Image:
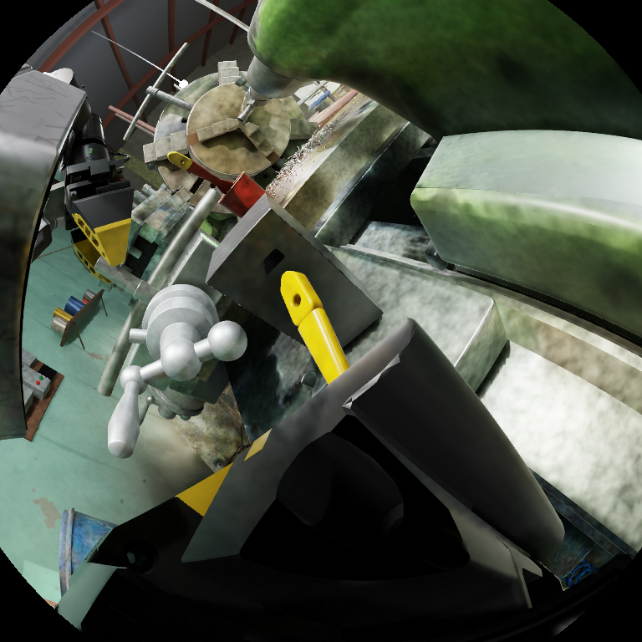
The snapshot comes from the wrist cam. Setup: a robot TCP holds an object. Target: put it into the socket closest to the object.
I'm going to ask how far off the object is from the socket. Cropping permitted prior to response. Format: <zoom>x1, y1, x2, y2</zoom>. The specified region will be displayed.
<zoom>200, 210, 360, 370</zoom>
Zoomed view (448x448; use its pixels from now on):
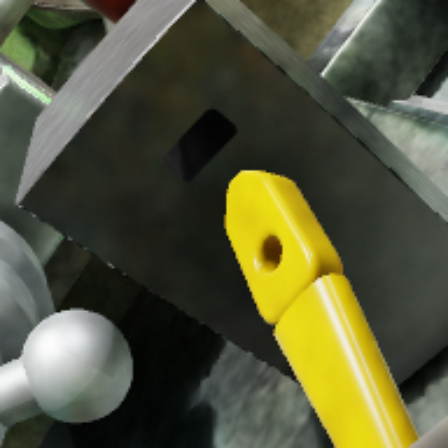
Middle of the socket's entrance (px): x=199, y=145
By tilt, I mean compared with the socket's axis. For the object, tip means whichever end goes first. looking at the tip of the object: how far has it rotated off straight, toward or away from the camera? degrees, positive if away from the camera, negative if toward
-17.4°
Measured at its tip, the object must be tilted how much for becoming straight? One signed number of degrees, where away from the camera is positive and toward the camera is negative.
+17.4°
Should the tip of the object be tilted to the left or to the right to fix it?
The tip should be tilted to the right.
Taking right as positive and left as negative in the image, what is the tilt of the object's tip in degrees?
-7.9°
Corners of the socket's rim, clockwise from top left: x=211, y=105, x=240, y=129, x=187, y=183, x=158, y=161
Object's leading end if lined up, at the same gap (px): x=208, y=193
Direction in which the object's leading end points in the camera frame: [-0.40, -0.76, 0.51]
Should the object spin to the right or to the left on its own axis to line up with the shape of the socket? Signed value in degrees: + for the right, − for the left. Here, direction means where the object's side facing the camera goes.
14.8
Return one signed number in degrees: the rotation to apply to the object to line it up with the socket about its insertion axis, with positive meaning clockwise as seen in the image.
14.8
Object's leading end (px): x=247, y=180
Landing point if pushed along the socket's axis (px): x=233, y=133
